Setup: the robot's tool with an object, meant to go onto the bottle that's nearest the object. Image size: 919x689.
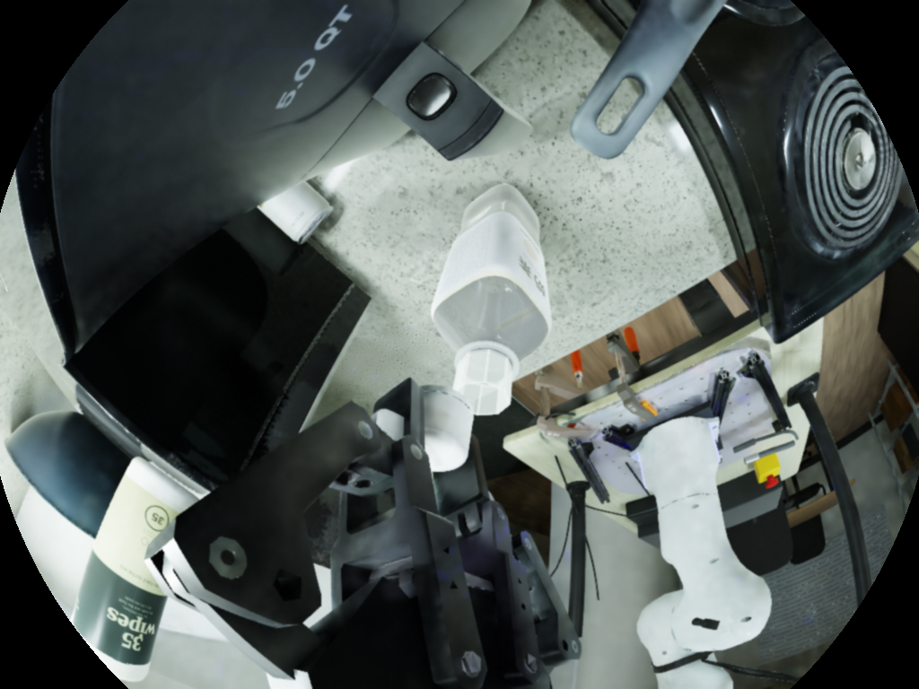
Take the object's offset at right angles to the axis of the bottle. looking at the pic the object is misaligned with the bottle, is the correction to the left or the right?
to the right

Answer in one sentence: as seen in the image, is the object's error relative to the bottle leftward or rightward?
Its error is leftward.

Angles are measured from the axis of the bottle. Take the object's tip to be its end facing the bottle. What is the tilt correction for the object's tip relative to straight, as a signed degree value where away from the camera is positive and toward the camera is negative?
-4°

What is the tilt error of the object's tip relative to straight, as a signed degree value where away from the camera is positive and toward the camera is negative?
+4°
